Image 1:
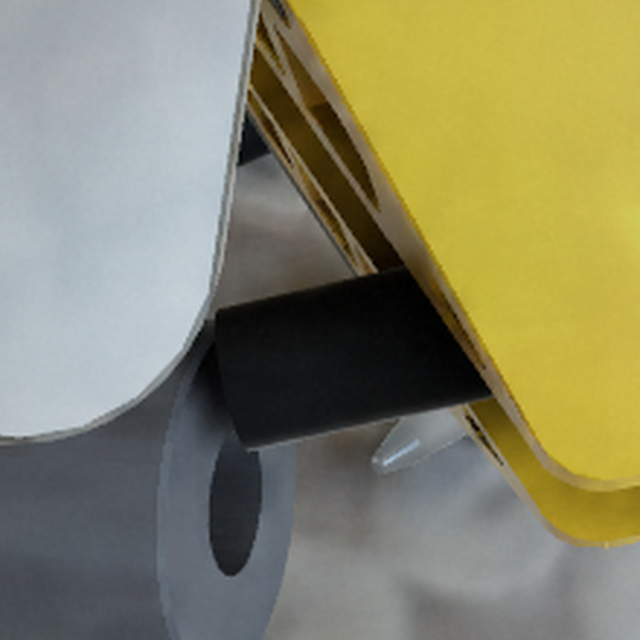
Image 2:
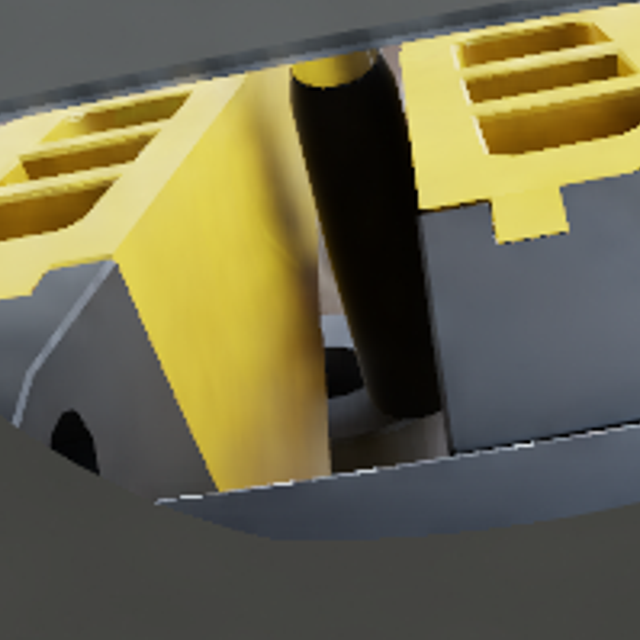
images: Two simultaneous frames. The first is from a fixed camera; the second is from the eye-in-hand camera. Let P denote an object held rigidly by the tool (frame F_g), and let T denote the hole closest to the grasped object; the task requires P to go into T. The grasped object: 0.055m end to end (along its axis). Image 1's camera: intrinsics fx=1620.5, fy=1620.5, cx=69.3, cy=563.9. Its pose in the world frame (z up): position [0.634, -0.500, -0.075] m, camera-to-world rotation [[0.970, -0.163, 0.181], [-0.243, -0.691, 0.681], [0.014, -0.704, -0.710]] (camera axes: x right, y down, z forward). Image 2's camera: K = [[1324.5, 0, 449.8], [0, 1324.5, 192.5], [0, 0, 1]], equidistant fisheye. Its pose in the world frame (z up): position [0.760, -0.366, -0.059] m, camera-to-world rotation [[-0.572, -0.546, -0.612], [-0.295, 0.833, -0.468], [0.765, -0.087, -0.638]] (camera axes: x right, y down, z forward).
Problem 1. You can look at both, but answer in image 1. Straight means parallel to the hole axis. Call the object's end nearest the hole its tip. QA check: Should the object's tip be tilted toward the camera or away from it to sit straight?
The tip should be tilted 11° away from the camera.
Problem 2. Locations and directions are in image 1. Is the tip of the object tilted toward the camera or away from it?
toward
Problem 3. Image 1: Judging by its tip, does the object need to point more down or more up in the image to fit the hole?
up
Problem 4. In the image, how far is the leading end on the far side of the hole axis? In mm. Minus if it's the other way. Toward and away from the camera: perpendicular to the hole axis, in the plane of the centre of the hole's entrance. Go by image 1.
-8
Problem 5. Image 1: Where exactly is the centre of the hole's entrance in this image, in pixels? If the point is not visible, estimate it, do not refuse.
(236, 502)
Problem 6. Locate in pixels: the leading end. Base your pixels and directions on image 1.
(234, 380)
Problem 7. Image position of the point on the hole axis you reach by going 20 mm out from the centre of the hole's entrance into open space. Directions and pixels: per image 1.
(492, 522)
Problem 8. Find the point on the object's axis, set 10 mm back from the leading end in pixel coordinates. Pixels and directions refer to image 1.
(369, 349)
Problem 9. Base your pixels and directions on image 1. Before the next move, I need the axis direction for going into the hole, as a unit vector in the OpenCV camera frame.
[-0.89, -0.09, 0.45]
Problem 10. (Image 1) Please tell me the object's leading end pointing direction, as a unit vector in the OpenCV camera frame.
[-0.94, 0.19, 0.29]
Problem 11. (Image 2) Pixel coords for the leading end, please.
(414, 380)
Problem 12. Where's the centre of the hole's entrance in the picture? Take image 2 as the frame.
(323, 372)
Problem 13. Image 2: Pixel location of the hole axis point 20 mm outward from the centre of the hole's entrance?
(303, 201)
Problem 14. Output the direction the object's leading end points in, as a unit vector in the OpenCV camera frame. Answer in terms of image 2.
[0.15, 0.76, 0.63]
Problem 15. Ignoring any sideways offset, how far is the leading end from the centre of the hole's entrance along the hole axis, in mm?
2 mm
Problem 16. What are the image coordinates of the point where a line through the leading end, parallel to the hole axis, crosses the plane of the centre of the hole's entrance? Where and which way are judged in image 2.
(416, 398)
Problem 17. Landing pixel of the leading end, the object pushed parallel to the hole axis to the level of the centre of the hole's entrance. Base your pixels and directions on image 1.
(206, 379)
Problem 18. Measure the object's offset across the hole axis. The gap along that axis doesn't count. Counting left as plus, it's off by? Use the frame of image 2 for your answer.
-9 mm
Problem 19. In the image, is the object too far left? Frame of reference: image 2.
No
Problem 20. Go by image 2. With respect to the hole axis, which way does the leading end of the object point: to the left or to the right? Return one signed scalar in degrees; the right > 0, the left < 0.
7
